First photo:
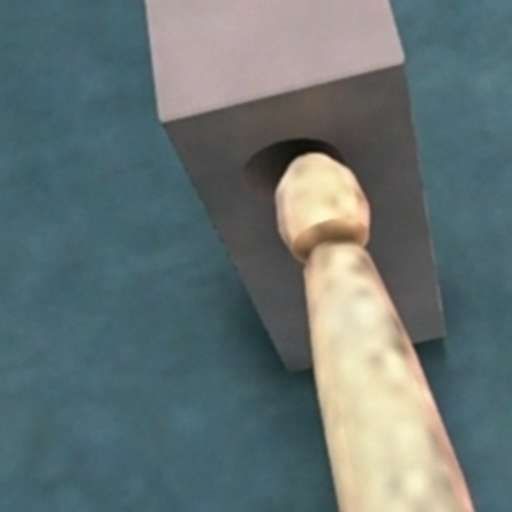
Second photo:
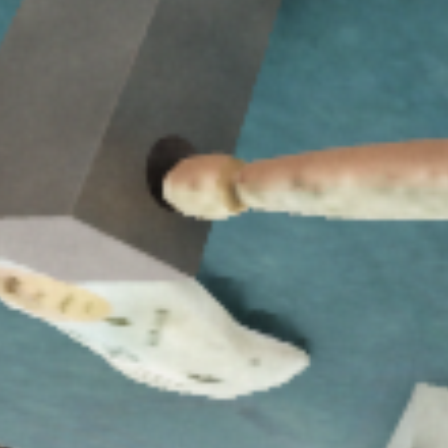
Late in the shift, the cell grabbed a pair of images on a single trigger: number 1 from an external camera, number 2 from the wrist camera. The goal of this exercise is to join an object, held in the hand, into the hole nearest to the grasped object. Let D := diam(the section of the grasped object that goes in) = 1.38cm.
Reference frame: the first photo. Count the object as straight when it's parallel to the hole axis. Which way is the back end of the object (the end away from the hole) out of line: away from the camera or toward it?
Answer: Toward it
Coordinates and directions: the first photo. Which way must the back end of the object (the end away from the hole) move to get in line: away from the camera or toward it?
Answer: Away from the camera
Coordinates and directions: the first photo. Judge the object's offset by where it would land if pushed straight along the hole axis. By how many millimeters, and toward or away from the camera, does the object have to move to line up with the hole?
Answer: 5.2 mm away from the camera.
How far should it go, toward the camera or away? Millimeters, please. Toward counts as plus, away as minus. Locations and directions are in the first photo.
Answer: -5.2 mm
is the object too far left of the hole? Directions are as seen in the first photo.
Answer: no
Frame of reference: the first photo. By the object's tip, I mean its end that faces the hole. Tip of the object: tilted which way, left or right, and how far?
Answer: 3.2° to the left
